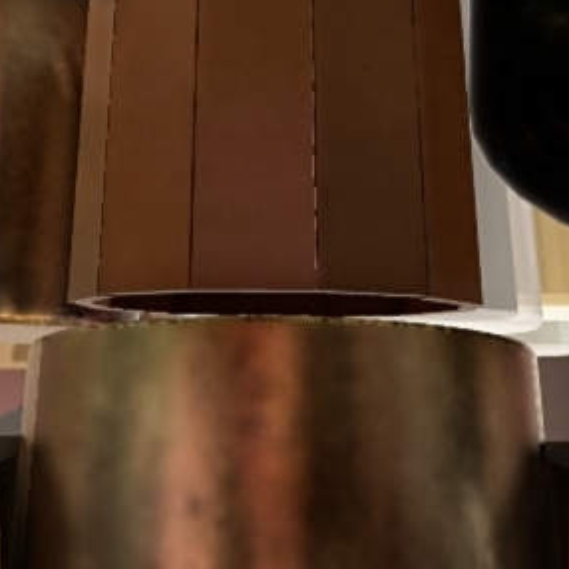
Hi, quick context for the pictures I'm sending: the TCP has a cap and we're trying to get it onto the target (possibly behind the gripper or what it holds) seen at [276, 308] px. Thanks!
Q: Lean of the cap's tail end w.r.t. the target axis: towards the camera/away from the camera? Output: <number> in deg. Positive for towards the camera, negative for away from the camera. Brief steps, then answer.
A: Leading end at [280, 353]
10 mm back along its center line: [281, 493]
If it were straight, that would be at [281, 493]
The difference has a component of 1.2 px towards the camera
At about 1.25 px/mm, that's 1.2 / 1.25 = 1.0 mm
Its tail end leans asin(1.0 / 10) = 6° that way, so its leading end points away from the camera
Final answer: 6

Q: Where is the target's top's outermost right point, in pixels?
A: [483, 309]

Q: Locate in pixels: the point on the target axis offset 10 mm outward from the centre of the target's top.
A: [277, 441]

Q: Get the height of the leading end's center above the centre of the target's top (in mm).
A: 3.5 mm

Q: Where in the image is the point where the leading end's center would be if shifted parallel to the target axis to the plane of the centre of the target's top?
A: [279, 307]
